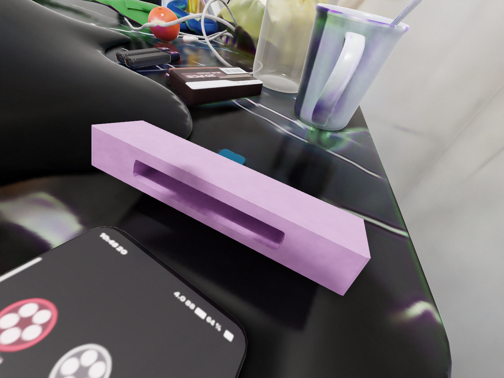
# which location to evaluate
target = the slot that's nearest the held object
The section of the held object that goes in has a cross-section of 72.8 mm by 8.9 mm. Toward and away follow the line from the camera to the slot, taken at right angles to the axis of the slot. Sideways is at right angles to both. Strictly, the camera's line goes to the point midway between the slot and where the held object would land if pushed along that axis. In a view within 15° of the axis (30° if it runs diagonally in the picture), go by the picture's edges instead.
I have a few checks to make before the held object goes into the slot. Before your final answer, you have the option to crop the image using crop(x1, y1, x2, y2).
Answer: crop(90, 88, 380, 378)
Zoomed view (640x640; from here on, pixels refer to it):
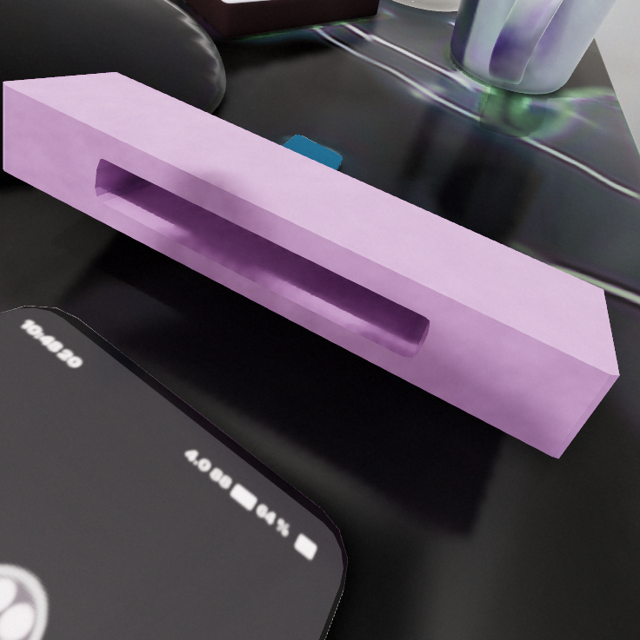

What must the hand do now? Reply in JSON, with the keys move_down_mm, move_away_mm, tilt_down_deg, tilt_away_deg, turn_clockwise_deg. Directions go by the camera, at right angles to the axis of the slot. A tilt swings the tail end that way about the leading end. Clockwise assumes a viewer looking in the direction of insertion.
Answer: {"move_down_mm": -16.1, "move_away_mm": -20.0, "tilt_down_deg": 0, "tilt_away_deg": 0, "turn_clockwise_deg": -12}
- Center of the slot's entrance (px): (247, 254)
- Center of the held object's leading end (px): (192, 420)
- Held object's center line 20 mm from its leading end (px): (106, 512)
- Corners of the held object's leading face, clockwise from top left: (63, 299), (347, 522), (326, 543), (54, 328)
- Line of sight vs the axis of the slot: 40 degrees
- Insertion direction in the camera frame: [0.34, -0.33, 0.88]
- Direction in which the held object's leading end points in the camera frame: [0.34, -0.33, 0.88]
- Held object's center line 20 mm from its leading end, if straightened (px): (106, 511)
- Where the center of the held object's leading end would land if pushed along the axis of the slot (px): (246, 363)
